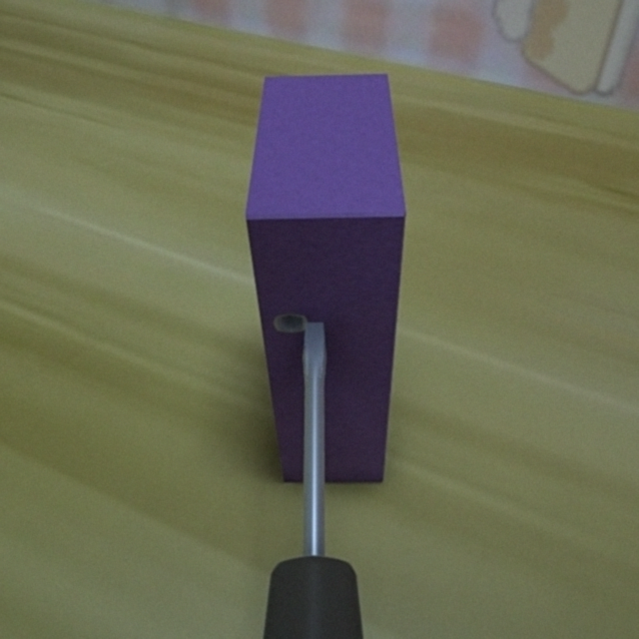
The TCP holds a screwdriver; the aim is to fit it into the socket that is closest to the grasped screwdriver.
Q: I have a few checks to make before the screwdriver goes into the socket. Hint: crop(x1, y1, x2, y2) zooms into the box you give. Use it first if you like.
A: crop(200, 240, 410, 450)
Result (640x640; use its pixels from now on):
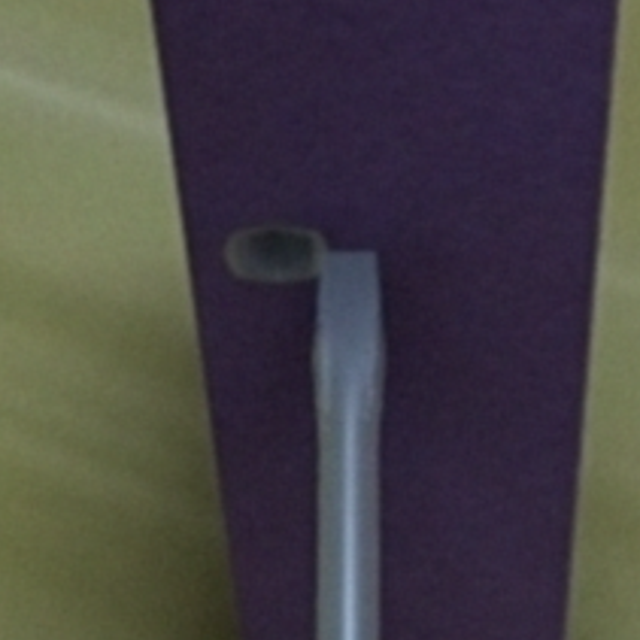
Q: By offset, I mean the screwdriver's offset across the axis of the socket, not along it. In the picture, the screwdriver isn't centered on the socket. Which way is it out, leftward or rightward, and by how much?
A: Rightward, 5 mm
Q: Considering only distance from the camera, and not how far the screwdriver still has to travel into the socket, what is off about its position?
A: It is too close to the camera
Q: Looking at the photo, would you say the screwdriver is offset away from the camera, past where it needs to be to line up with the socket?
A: No
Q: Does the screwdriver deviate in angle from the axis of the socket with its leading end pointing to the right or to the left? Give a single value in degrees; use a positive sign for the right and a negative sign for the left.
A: -1
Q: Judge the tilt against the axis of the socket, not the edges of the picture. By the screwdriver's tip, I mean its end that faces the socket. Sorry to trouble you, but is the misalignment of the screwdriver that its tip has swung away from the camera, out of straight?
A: No
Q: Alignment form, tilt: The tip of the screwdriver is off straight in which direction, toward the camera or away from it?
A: The tip is off straight by 6° toward the camera.
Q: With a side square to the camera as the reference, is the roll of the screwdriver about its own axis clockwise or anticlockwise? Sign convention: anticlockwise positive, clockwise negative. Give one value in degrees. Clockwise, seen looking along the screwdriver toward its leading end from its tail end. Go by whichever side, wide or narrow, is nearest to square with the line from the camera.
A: 3
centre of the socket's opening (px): (277, 254)
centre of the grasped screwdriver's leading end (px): (349, 255)
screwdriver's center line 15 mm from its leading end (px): (348, 458)
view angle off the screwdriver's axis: 53°
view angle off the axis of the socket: 47°
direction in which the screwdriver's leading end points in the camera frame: [0.00, -0.80, 0.60]
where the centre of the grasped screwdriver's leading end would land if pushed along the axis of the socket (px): (350, 228)
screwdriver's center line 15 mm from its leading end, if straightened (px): (345, 443)
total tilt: 6°
